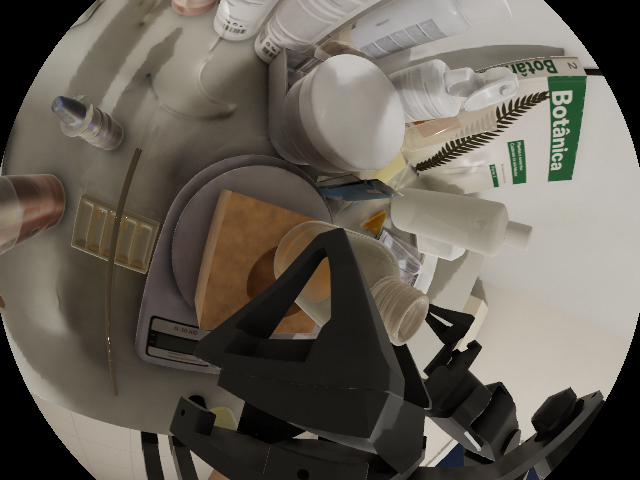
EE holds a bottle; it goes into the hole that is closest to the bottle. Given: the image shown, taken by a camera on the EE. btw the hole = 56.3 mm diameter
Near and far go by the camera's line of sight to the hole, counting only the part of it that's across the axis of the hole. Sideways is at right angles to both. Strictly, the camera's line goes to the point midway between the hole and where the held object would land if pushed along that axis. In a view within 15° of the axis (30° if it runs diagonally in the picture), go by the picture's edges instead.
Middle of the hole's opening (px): (286, 283)
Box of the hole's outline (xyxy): [246, 243, 320, 317]
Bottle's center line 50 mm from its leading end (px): (357, 288)
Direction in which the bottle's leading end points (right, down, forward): [-0.55, -0.25, 0.80]
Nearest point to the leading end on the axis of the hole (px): (287, 284)
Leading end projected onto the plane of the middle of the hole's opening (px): (307, 257)
